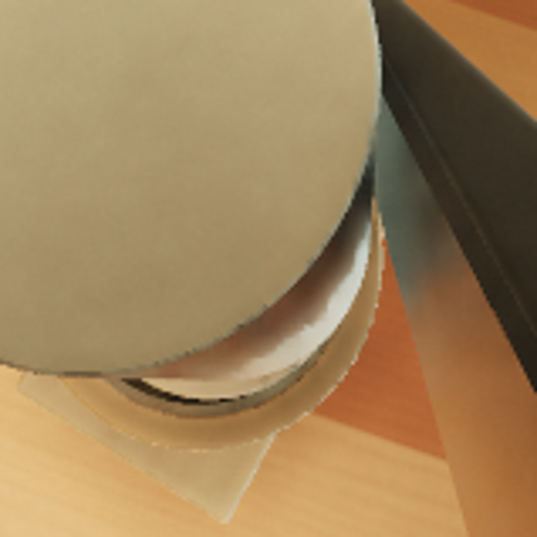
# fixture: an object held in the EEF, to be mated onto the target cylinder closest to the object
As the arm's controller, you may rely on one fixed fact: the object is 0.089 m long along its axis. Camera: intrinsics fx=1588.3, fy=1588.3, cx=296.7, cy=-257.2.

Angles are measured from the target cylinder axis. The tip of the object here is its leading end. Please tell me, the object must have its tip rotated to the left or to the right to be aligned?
To the left.
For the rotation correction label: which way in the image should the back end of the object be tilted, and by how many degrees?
Right, 7°
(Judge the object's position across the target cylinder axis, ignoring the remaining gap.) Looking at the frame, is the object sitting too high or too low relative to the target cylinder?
Too high
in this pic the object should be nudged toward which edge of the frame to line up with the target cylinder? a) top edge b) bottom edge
b
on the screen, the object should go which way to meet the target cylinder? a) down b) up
a
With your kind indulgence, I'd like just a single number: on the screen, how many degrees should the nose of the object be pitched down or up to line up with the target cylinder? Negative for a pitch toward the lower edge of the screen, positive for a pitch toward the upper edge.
+3°
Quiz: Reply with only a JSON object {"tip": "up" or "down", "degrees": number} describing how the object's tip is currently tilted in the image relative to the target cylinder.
{"tip": "down", "degrees": 3}
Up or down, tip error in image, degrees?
Down 3°
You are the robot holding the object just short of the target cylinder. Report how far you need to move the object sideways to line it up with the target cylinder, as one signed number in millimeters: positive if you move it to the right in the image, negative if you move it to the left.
-1.5 mm
